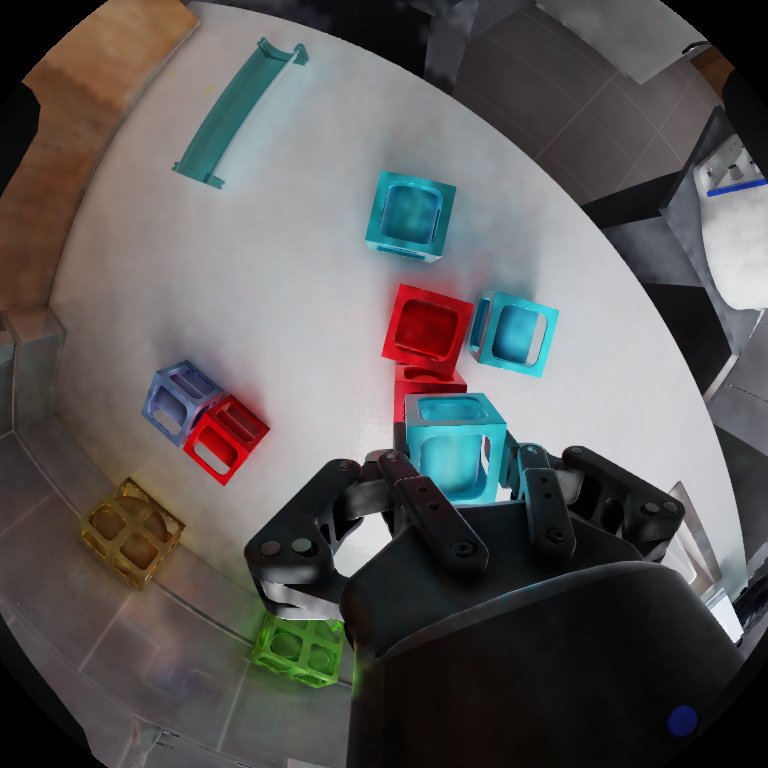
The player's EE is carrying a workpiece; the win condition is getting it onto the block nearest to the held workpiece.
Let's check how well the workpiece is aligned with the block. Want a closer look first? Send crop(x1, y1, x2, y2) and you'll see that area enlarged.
crop(360, 340, 530, 510)
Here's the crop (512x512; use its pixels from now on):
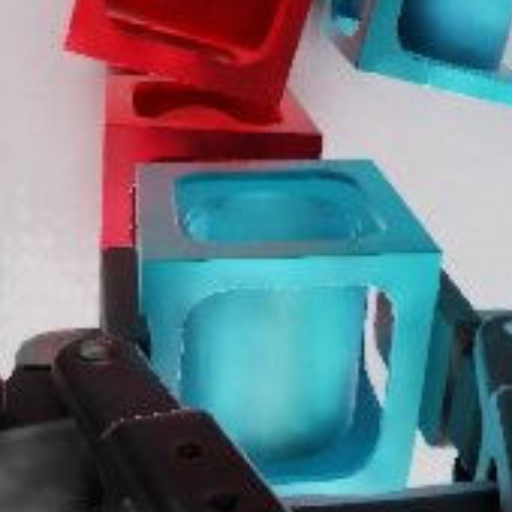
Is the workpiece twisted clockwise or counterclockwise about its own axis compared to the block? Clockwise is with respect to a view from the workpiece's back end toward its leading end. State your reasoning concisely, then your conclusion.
Across its leading end, its midline runs from (135, 273) to (363, 266)
Matched to the block, that would run from (135, 269) to (362, 270)
So it's rolled about 2° counterclockwise
Final answer: Counterclockwise
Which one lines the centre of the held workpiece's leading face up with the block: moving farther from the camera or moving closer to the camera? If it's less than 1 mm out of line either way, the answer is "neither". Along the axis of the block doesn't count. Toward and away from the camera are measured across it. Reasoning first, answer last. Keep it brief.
Leading end at (251, 270), block at (208, 233)
Gap along the axis ≈ 16.9 mm
Pushed straight on, it lands at (240, 237)
Its miss has a component of 12.7 px farther from the camera
Scale that way ≈ 4.42 px/mm
Offset = 12.7 / 4.42 = 2.9 mm
Final answer: Closer
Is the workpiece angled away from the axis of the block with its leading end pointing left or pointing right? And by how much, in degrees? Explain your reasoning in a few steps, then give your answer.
Leading end at (251, 270)
30 mm back along its center line: (279, 345)
If it were straight, that would be at (274, 345)
The difference has a component of 4.7 px right
At about 6.08 px/mm, that's 4.7 / 6.08 = 0.8 mm
Its back end leans asin(0.8 / 30) = 2° that way, so its leading end points left
Final answer: Left, 2°
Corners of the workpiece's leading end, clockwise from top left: (135, 162), (372, 157), (353, 366), (134, 375)
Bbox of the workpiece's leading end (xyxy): [134, 157, 372, 375]
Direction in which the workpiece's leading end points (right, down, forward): [0.01, -0.28, 0.96]
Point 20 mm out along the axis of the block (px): (218, 273)
